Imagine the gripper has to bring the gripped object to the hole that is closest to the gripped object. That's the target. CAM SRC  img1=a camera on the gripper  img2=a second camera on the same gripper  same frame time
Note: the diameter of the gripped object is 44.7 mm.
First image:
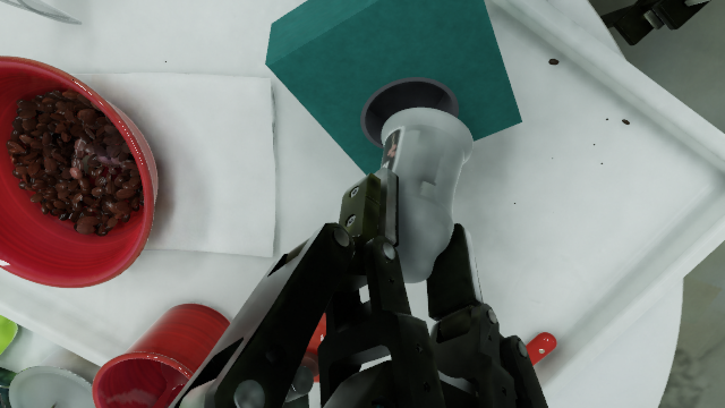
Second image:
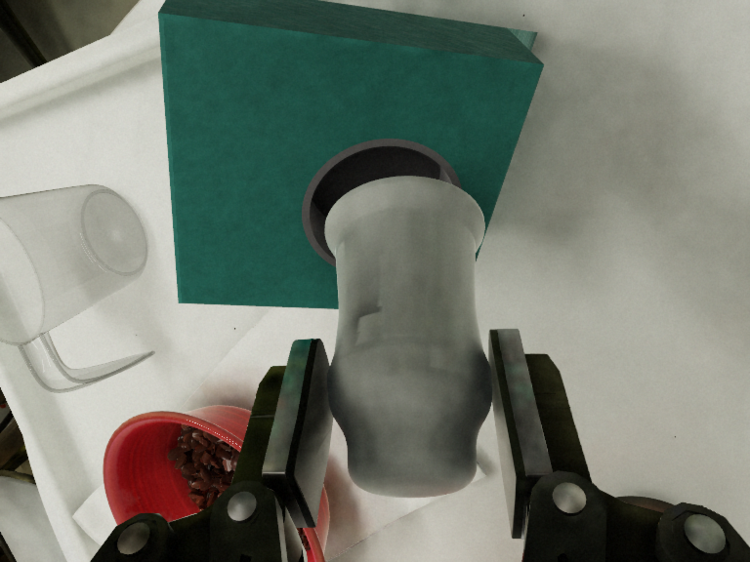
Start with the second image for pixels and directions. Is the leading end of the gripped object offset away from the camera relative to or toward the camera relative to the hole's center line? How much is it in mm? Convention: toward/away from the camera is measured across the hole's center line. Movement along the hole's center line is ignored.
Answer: toward, 4.4 mm
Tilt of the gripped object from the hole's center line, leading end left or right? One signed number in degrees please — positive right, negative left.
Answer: +11
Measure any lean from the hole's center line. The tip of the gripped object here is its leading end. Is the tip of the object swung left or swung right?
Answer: It's swung right.
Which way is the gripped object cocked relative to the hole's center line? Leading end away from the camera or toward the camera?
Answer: toward
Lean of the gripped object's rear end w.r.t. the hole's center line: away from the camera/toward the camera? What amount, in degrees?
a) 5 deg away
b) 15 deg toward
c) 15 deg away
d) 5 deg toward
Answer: c
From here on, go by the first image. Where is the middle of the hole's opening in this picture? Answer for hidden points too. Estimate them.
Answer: [409, 118]
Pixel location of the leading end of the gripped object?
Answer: [426, 140]
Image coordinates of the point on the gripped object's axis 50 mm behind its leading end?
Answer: [405, 228]
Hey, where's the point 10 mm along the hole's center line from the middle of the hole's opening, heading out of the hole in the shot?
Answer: [411, 132]
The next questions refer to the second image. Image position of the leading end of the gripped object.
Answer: [404, 229]
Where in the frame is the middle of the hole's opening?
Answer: [383, 213]
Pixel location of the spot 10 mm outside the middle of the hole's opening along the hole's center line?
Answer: [388, 232]
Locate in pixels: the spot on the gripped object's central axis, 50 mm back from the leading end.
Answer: [409, 397]
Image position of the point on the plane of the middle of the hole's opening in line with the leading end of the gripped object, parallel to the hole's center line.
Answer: [395, 198]
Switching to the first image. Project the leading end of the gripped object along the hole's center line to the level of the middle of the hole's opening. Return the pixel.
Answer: [421, 117]
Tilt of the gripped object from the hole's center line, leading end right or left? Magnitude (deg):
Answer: right, 19 deg
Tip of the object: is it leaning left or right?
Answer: Right.
